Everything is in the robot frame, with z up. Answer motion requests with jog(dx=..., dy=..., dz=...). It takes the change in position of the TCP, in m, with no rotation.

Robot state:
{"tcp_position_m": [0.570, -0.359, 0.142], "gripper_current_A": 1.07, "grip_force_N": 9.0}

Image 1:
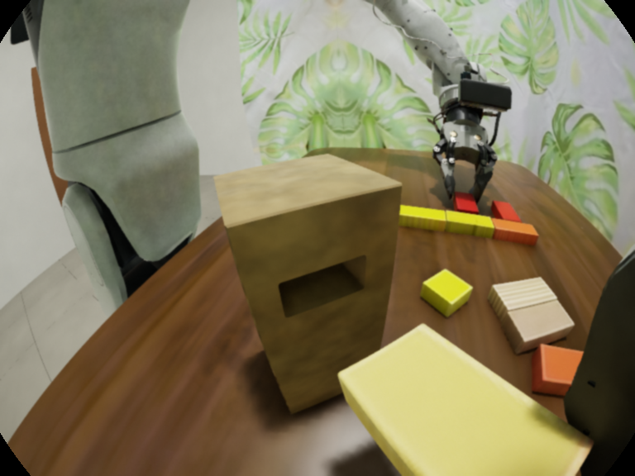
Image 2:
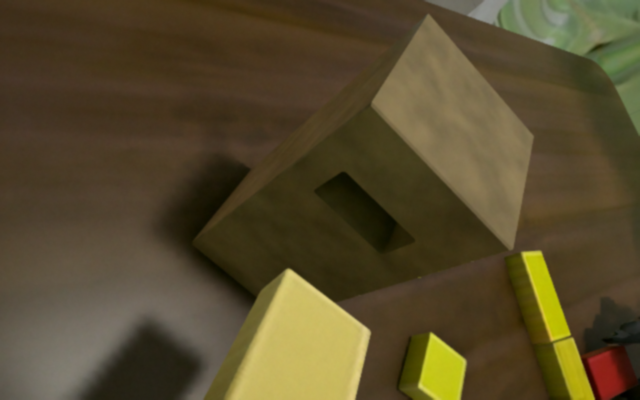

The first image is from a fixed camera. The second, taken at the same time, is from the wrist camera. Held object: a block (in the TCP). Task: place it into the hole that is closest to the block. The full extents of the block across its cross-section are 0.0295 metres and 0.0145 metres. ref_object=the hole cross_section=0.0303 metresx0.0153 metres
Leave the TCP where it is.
jog(dx=0.000, dy=0.000, dz=0.000)
